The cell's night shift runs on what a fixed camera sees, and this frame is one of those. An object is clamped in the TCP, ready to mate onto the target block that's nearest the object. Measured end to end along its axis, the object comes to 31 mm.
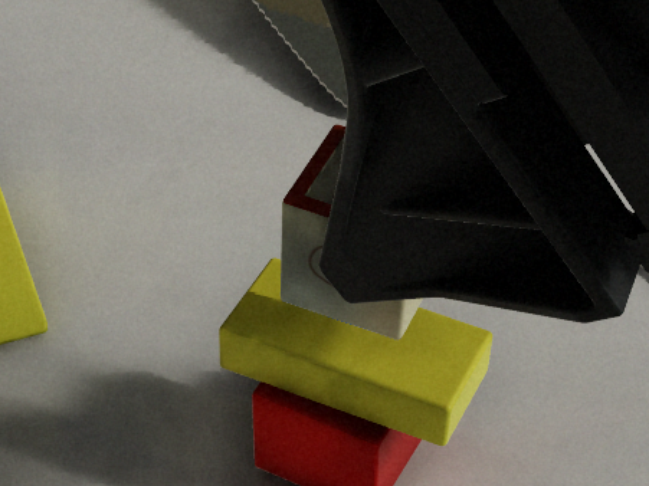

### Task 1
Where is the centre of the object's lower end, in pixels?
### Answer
(363, 280)

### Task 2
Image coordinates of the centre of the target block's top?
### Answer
(357, 329)

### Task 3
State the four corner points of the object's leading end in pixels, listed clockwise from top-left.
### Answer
(329, 221), (445, 259), (399, 343), (278, 302)

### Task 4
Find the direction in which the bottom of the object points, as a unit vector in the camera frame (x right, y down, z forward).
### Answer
[-0.10, 0.69, 0.72]

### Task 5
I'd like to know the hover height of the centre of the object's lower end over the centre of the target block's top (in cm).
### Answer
1.91 cm

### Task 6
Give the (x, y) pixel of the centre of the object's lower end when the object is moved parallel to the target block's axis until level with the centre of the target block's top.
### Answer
(360, 337)

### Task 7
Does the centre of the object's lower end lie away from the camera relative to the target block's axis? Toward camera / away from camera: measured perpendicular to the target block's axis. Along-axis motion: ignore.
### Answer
No

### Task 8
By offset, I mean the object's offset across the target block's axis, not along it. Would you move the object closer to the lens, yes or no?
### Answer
No

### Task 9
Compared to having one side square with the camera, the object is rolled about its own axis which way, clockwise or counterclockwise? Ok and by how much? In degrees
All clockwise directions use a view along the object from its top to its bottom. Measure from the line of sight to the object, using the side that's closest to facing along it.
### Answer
Clockwise, 18°

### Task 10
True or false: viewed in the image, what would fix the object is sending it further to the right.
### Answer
False

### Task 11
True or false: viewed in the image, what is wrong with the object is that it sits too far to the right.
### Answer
True
